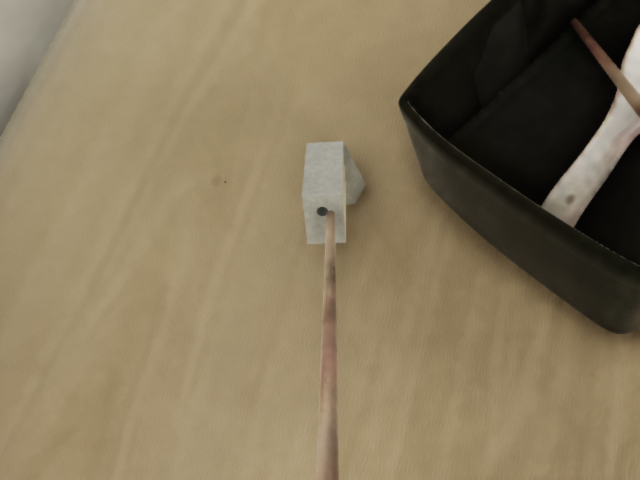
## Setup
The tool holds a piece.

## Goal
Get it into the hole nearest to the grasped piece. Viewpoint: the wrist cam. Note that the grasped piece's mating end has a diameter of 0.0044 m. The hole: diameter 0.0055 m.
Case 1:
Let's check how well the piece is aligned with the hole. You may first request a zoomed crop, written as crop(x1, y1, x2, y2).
crop(280, 160, 380, 260)
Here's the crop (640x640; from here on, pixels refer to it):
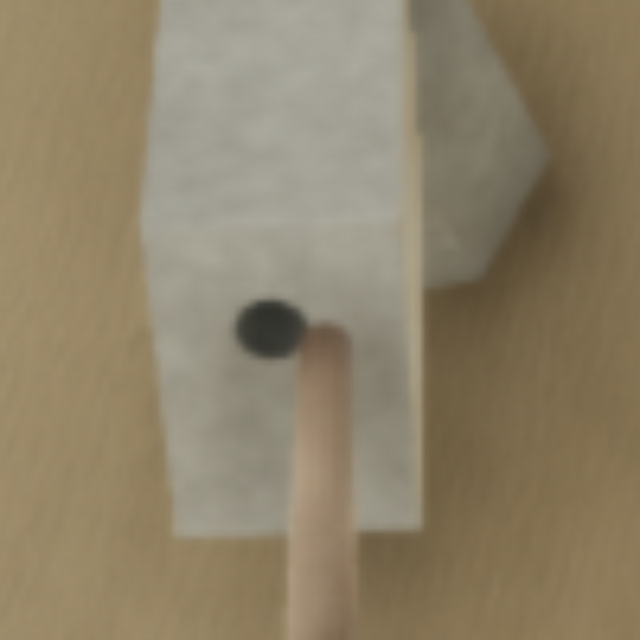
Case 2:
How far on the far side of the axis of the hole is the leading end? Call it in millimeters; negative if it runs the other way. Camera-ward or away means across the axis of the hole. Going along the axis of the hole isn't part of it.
0.4
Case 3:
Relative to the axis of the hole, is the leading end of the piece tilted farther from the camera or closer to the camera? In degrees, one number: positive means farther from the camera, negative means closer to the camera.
7
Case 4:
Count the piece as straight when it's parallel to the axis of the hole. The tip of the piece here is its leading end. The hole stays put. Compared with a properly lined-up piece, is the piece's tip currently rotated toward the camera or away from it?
The tip is rotated 7° away from the camera.
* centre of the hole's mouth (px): (271, 329)
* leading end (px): (325, 341)
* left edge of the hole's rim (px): (233, 328)
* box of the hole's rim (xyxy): [234, 299, 309, 359]
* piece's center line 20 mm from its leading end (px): (323, 491)
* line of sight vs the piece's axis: 30°
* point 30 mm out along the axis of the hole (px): (258, 606)
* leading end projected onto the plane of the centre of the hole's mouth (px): (325, 336)
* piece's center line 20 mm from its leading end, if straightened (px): (319, 521)
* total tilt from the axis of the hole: 7°
